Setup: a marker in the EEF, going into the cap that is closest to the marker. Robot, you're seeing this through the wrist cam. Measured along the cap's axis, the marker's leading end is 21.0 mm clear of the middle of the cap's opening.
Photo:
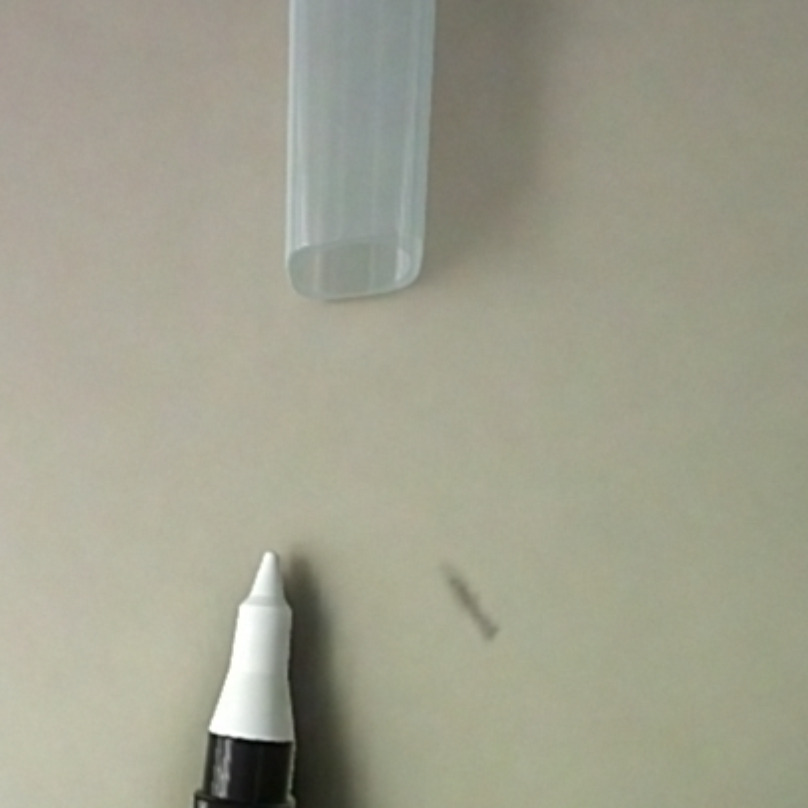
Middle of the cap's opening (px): (353, 270)
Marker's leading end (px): (272, 549)
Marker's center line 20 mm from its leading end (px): (248, 761)
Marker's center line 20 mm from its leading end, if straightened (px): (269, 759)
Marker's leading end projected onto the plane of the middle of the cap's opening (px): (275, 298)
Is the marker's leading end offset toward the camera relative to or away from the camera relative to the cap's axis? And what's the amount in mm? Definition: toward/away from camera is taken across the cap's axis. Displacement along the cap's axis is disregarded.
Away, 3.9 mm
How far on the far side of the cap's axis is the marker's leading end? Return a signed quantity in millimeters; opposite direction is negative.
3.9
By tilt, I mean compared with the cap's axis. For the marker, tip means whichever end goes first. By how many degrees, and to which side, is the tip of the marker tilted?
6° to the right
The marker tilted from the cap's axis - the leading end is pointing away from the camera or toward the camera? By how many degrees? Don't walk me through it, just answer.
Away, 5 degrees
